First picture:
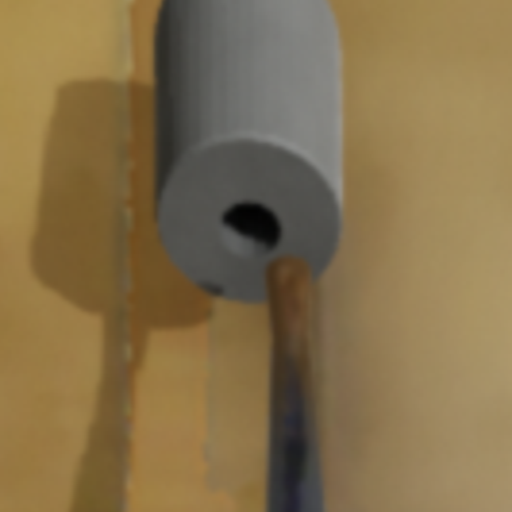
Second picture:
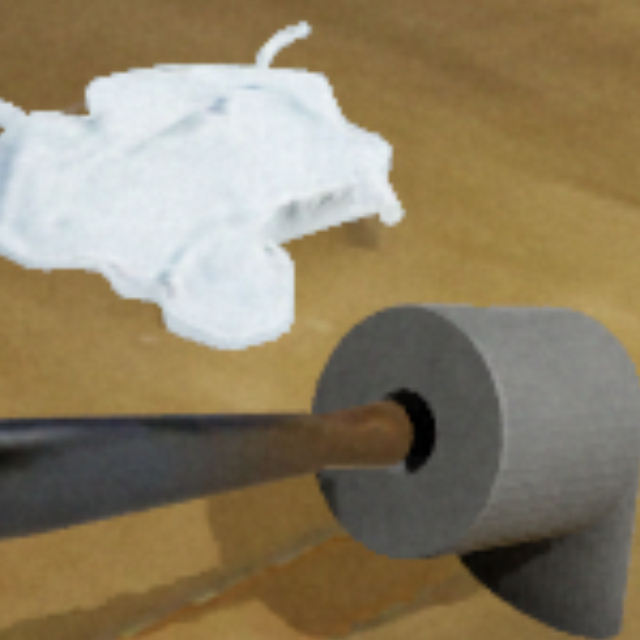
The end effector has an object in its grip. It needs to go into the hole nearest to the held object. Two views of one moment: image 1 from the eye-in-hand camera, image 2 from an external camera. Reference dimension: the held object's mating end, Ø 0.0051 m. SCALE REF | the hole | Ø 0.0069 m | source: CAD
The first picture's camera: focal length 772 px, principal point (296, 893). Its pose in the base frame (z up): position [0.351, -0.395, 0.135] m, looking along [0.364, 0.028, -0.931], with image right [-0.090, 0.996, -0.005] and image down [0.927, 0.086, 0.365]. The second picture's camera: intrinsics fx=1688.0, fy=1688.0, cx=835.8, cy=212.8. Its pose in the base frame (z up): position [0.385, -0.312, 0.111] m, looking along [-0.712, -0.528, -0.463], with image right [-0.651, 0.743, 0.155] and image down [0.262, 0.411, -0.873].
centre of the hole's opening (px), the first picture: (249, 231)
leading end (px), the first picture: (287, 275)
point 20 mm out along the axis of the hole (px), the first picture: (251, 406)
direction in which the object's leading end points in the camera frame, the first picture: [-0.01, -1.00, 0.01]
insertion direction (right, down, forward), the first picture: [-0.01, -1.00, 0.03]
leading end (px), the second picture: (386, 433)
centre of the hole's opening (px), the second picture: (402, 431)
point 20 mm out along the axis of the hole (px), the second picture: (207, 446)
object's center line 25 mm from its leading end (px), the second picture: (108, 463)
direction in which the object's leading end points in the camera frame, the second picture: [0.47, 0.04, 0.88]
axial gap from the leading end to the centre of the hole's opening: 7.1 mm
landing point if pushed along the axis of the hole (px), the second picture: (448, 428)
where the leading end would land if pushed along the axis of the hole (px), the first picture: (287, 211)

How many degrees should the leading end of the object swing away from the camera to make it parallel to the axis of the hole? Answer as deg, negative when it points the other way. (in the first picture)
+1

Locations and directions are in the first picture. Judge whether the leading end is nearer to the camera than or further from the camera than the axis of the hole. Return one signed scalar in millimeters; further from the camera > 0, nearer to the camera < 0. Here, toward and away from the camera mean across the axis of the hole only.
-2.5
